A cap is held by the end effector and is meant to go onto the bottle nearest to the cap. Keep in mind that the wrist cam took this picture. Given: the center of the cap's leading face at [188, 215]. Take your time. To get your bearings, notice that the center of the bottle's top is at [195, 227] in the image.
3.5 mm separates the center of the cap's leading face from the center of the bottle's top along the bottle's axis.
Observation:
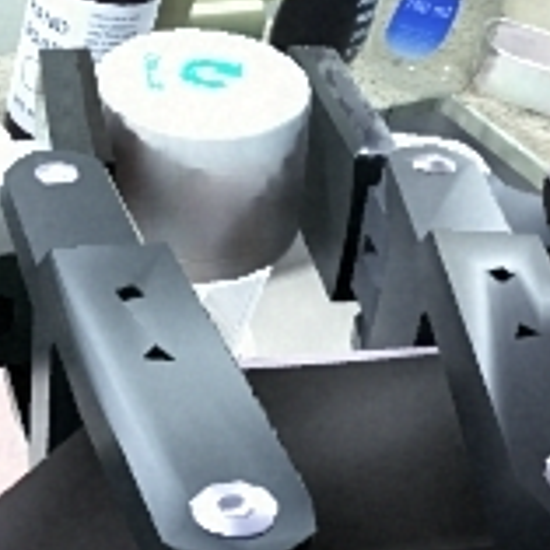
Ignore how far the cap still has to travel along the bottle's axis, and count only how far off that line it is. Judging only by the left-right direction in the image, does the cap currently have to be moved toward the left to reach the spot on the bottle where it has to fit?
No
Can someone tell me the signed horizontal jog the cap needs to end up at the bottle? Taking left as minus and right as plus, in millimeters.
+1.6 mm
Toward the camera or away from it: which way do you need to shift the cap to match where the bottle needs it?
Away
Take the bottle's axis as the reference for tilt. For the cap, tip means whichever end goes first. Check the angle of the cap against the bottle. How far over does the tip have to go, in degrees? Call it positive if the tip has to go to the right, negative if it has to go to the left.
-9°
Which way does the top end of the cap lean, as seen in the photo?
Left
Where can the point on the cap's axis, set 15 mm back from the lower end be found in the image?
[198, 128]
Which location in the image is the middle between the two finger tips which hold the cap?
[183, 109]
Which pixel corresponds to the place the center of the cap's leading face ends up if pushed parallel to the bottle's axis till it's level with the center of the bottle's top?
[182, 233]
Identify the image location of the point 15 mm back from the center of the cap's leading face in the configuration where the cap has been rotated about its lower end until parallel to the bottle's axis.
[215, 132]
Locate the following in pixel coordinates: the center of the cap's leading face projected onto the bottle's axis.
[201, 209]
